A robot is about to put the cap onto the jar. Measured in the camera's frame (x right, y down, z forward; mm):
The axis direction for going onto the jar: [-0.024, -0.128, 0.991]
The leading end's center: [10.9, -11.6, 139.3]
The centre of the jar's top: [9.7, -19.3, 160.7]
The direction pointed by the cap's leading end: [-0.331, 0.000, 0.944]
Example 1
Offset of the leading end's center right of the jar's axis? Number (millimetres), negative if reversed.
0.7
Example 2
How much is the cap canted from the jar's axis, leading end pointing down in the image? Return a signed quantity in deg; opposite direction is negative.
7
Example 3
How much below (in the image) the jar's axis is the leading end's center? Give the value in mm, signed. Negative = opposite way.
4.9
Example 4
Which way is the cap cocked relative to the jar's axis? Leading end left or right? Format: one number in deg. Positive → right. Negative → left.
-18
